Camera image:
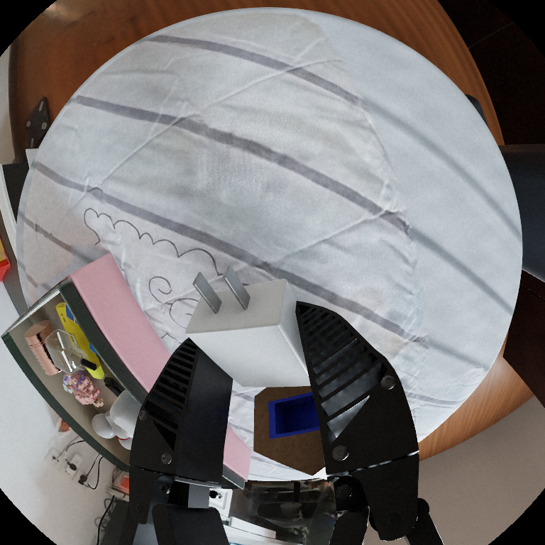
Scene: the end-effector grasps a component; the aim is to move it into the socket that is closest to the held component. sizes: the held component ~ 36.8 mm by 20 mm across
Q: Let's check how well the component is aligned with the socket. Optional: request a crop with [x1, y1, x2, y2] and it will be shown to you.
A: [180, 260, 420, 500]
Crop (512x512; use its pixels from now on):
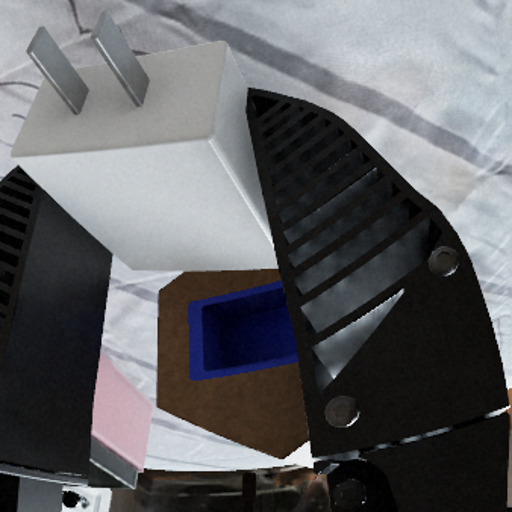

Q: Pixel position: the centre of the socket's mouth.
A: (267, 325)

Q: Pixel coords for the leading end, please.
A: (212, 232)

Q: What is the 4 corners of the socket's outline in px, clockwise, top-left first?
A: (201, 306), (328, 274), (342, 342), (203, 371)

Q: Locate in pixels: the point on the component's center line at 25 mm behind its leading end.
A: (167, 173)

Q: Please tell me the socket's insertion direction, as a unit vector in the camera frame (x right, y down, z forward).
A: [0.41, 0.76, 0.51]

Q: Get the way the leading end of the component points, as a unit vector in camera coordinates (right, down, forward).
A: [0.36, 0.73, 0.58]

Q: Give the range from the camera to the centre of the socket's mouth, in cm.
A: 14.6 cm

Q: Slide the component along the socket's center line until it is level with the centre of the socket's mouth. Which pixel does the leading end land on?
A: (265, 297)

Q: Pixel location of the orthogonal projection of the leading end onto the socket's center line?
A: (211, 265)

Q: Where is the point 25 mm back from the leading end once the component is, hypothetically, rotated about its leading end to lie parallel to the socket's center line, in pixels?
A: (161, 168)

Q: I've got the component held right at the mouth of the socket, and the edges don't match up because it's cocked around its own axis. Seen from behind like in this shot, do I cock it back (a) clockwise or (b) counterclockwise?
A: b

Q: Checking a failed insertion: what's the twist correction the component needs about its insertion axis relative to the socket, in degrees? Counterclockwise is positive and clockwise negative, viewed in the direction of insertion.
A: 12°

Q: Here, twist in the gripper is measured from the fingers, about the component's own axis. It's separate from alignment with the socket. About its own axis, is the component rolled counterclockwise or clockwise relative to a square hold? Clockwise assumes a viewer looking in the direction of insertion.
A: clockwise

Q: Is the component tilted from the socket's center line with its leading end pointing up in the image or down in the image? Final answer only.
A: up

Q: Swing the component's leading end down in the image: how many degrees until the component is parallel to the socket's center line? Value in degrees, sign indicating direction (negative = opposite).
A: +4

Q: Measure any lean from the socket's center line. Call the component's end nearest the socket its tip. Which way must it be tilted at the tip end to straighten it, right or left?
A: right

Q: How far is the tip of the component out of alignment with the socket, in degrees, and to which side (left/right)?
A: 3 degrees, left

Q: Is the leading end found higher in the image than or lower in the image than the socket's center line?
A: higher

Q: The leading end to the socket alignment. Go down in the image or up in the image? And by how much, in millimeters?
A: 8.7 mm down

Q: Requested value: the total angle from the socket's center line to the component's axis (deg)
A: 5
